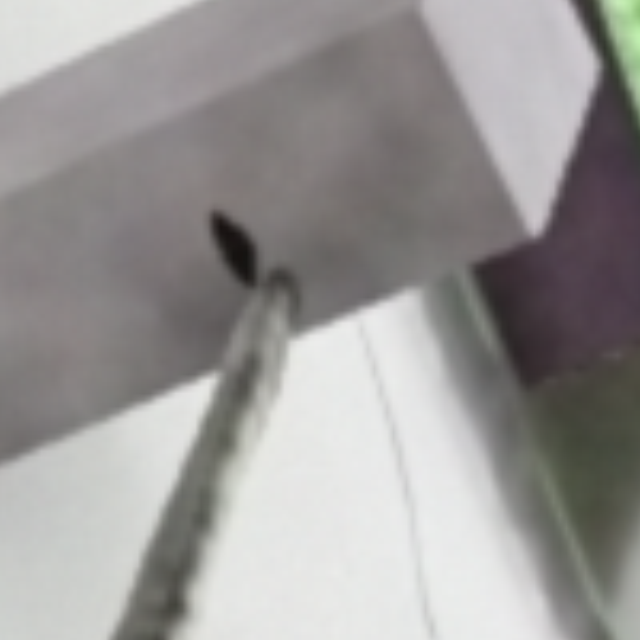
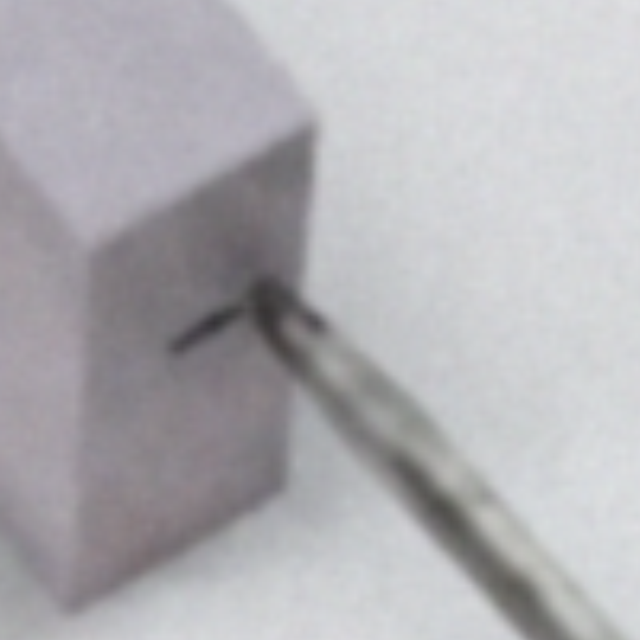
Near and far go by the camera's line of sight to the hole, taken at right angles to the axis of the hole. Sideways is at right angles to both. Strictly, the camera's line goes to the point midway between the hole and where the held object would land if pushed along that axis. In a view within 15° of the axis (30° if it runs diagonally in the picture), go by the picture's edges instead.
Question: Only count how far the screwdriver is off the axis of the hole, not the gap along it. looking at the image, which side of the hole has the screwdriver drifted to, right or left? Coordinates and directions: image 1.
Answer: right
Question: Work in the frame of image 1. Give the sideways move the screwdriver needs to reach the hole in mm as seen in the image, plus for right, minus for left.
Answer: -4 mm
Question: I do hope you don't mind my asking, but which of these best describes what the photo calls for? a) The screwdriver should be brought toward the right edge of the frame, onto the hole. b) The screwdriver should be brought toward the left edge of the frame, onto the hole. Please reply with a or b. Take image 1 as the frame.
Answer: b
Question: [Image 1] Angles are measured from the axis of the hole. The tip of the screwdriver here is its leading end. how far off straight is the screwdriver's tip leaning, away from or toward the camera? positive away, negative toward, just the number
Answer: -2°
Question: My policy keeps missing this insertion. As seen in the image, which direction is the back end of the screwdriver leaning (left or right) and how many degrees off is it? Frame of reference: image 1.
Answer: Right, 3 degrees
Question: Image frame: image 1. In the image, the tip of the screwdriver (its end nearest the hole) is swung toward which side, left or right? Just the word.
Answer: left
